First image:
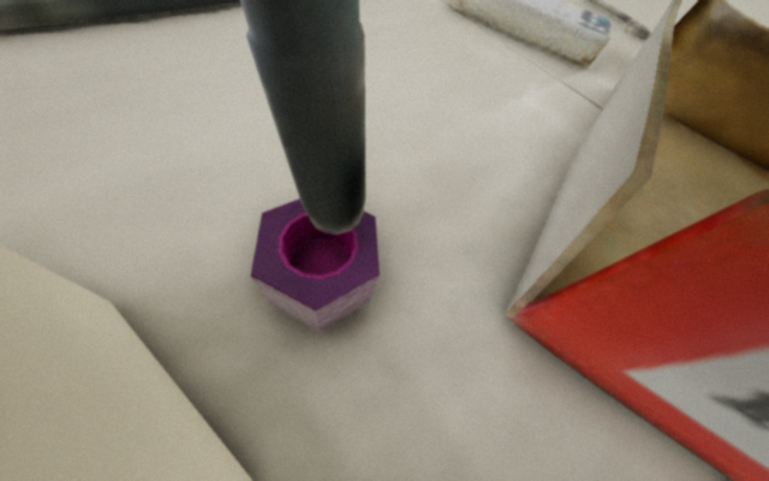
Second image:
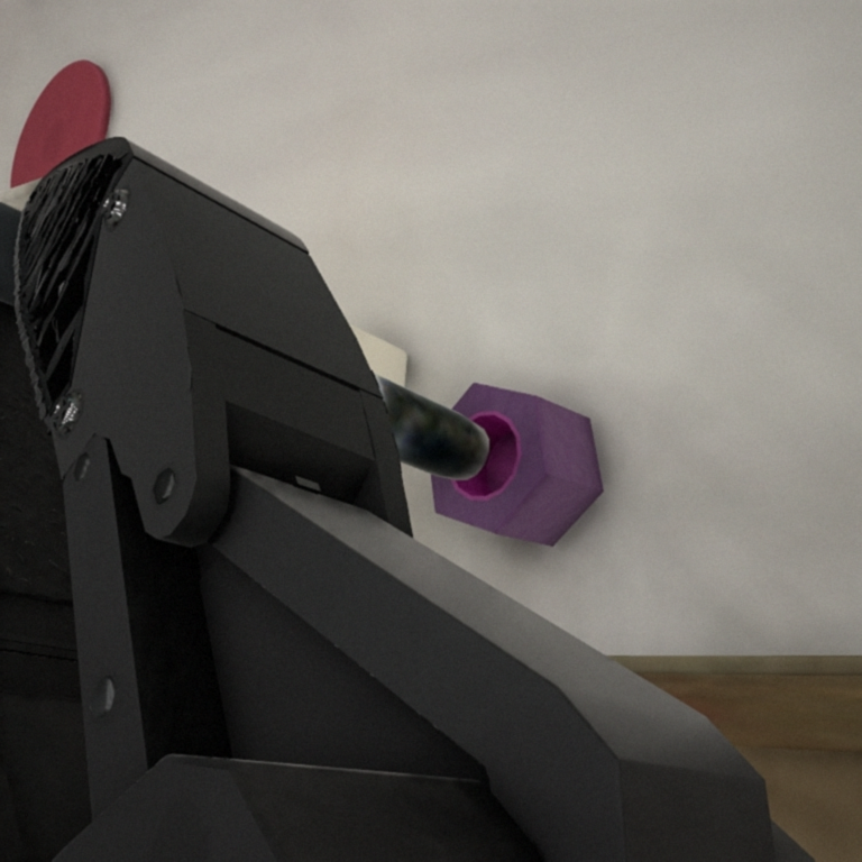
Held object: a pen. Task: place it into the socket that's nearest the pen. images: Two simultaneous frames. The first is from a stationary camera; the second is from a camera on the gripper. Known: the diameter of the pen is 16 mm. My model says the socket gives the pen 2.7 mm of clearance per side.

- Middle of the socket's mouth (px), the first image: (319, 242)
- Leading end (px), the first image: (336, 214)
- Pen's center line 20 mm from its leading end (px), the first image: (327, 157)
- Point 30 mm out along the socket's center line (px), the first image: (312, 171)
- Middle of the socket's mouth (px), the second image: (482, 455)
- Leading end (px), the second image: (469, 453)
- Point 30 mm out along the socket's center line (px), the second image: (405, 430)
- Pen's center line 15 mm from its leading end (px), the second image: (427, 435)
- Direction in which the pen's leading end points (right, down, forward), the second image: [0.67, 0.30, 0.68]
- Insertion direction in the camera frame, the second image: [0.64, 0.21, 0.74]
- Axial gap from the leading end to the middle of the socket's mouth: 12.0 mm
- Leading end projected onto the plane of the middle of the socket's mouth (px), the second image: (498, 462)
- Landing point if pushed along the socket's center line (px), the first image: (336, 236)

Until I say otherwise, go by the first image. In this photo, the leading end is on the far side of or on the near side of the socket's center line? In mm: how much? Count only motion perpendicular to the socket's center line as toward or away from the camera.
Far side, 1.8 mm

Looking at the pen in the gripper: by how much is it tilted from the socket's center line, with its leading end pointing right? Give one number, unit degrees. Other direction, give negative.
6.1

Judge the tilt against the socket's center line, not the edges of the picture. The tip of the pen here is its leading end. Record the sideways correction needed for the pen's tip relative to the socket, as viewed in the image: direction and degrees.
Left, 6.1°

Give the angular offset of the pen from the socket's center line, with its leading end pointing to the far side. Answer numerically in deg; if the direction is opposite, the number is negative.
-1.7

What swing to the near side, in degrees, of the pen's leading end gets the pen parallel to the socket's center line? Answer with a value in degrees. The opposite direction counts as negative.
-1.7

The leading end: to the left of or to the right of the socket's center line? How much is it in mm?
Right, 5.2 mm

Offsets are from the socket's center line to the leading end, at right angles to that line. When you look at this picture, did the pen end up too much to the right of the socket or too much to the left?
right

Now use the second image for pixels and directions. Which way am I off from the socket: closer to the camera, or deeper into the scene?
Closer to the camera.

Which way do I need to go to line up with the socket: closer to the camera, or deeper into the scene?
Deeper into the scene.
